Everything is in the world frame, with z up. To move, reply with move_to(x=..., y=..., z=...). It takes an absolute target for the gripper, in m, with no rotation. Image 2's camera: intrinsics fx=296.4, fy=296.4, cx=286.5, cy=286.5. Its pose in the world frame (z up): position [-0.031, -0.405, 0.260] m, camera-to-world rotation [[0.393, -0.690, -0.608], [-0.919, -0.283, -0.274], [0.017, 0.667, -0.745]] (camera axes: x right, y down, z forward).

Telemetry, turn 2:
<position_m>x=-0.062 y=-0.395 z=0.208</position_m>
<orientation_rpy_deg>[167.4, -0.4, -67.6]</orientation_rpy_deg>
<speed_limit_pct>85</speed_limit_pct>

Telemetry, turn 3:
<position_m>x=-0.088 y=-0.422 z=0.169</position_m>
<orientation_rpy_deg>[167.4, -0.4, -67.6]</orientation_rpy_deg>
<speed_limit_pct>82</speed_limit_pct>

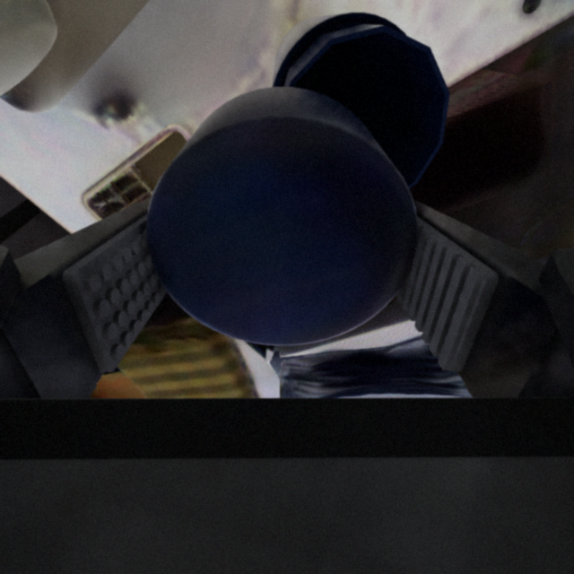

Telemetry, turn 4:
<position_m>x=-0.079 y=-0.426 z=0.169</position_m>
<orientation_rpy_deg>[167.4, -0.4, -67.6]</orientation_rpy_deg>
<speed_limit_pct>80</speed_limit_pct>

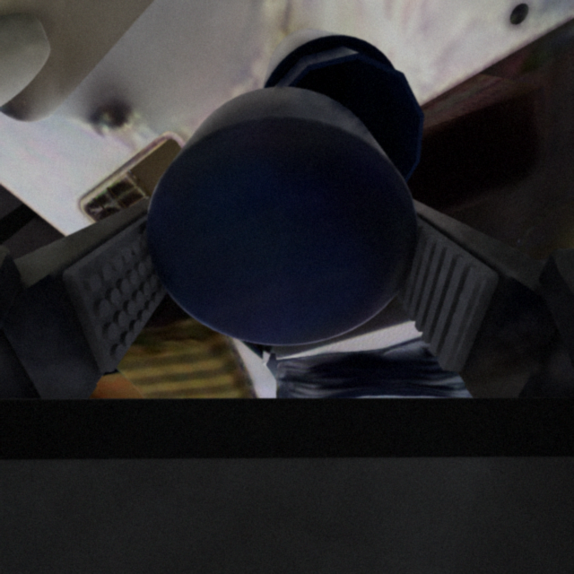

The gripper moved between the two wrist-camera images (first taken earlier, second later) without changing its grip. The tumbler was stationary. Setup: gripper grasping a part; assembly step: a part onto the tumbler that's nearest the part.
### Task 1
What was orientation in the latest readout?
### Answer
[167.4, -0.4, -67.6]
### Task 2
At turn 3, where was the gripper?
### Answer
x=-0.088 y=-0.422 z=0.169
